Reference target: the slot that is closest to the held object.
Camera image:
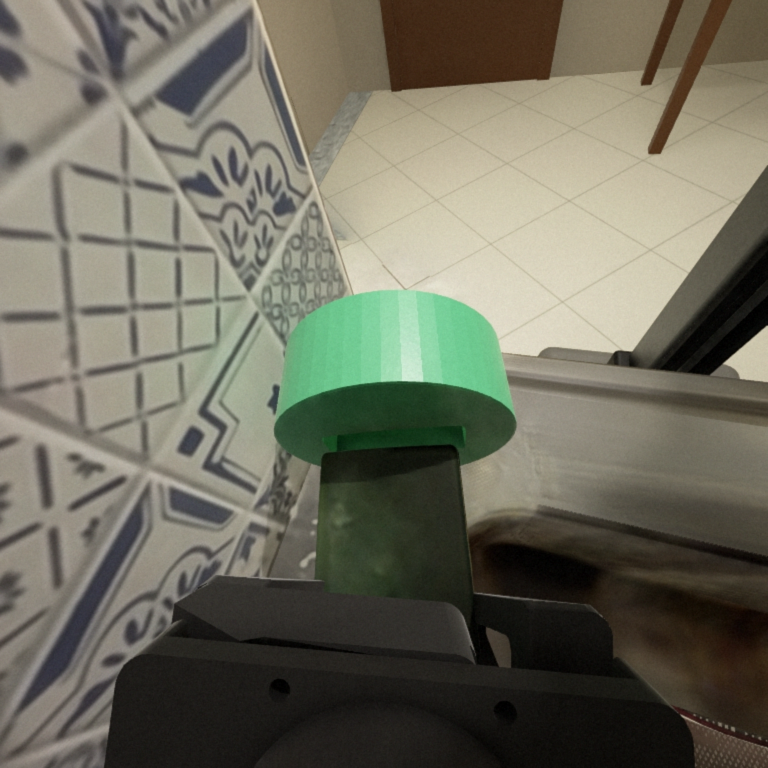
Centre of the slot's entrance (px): (394, 441)
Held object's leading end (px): (390, 452)
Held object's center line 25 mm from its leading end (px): (391, 503)
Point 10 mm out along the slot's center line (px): (395, 460)
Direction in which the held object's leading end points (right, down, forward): [-0.02, -0.90, 0.44]
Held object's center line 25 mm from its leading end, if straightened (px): (391, 502)
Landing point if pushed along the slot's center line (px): (389, 440)
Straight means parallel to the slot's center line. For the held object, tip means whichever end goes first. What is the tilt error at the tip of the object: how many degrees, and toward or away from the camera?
4° toward the camera
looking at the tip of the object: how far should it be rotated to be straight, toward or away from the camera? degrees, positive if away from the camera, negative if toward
+4°
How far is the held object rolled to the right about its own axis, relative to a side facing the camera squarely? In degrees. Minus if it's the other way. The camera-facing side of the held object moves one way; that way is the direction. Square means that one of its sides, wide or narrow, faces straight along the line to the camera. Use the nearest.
-8
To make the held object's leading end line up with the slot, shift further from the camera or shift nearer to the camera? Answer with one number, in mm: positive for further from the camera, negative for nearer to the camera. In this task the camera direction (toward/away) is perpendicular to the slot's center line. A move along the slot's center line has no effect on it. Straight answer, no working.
2.1
